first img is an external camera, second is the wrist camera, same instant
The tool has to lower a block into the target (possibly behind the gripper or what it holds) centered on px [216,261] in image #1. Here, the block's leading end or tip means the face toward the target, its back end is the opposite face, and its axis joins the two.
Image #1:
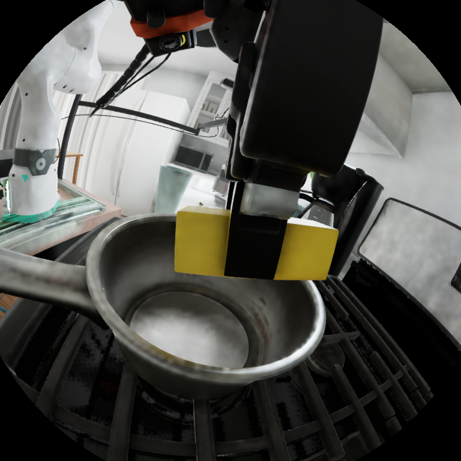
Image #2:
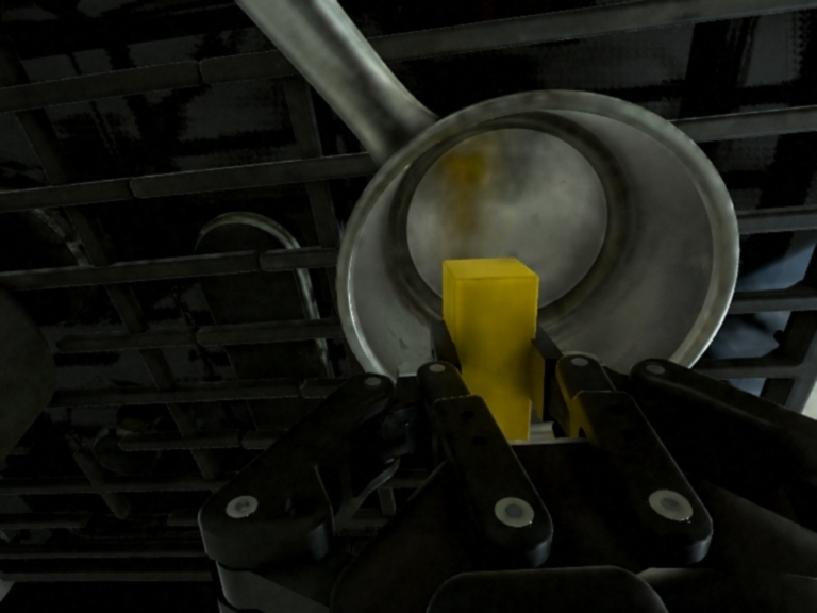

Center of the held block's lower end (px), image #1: (252, 268)
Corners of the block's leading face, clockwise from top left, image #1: (183, 252), (305, 261), (326, 280), (173, 272)
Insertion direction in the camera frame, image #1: [-0.35, 0.89, 0.31]
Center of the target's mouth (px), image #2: (527, 301)
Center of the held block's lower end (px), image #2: (477, 353)
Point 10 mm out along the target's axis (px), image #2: (531, 314)
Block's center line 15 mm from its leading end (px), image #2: (485, 370)
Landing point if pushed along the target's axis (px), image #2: (475, 334)
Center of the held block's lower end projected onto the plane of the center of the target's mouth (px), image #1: (243, 286)
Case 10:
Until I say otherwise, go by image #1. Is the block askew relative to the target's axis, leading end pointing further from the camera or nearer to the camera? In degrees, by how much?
Nearer, 4 degrees
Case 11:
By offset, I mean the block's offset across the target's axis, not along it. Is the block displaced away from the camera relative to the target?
No
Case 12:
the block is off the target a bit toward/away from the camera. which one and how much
toward, 15 mm
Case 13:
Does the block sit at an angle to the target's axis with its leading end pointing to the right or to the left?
Right
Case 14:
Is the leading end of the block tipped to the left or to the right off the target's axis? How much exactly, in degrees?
Right, 14 degrees
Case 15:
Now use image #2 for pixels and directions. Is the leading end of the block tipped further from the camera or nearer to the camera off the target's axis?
Further
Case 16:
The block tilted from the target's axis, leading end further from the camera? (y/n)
Yes
